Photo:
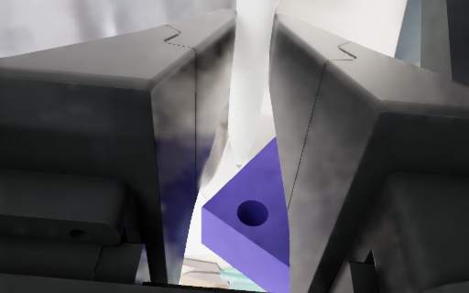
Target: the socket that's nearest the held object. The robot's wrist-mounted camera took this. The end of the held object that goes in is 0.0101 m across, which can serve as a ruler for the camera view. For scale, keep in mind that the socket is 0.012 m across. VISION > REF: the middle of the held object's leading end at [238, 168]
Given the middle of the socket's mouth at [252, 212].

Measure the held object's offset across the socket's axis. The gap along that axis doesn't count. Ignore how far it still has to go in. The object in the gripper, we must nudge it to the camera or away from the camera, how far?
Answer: To the camera, 9.3 mm.
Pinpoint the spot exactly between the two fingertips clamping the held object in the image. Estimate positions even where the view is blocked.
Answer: [258, 25]
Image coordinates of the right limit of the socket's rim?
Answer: [268, 215]
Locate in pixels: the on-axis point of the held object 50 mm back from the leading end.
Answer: [250, 53]
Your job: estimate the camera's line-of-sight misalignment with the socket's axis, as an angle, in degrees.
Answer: 35°
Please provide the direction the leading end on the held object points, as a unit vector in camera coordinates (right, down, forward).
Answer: [-0.06, 0.69, 0.72]
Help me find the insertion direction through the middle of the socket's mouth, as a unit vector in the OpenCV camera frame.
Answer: [-0.06, 0.69, 0.72]
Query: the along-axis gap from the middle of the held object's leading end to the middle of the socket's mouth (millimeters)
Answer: 13.9 mm
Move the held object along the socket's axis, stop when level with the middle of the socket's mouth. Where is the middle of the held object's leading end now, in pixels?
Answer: [236, 191]
